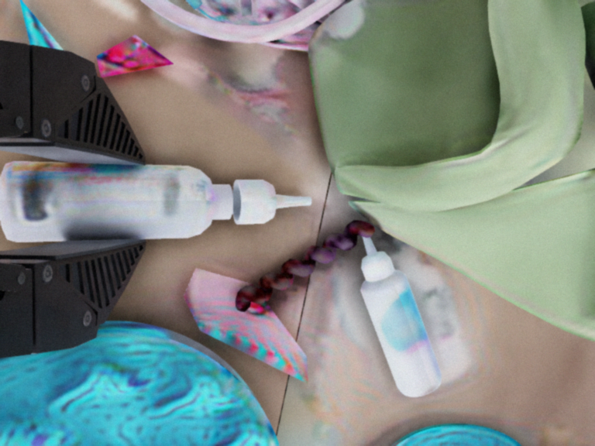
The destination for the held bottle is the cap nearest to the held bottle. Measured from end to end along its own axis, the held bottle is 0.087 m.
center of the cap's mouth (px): x=236, y=202
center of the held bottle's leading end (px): x=228, y=201
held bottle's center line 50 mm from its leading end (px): x=108, y=201
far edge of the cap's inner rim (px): x=232, y=202
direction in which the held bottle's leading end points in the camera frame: [0.93, -0.02, 0.37]
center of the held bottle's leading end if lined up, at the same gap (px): x=229, y=202
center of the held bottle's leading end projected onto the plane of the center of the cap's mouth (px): x=235, y=201
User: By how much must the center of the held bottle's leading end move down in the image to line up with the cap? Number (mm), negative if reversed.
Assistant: 0.1
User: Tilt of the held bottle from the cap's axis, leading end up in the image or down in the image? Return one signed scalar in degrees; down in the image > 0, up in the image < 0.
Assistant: 1
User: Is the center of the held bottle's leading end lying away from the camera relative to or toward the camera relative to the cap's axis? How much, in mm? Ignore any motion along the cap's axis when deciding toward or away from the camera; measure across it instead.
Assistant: away, 1.6 mm
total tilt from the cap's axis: 2 degrees
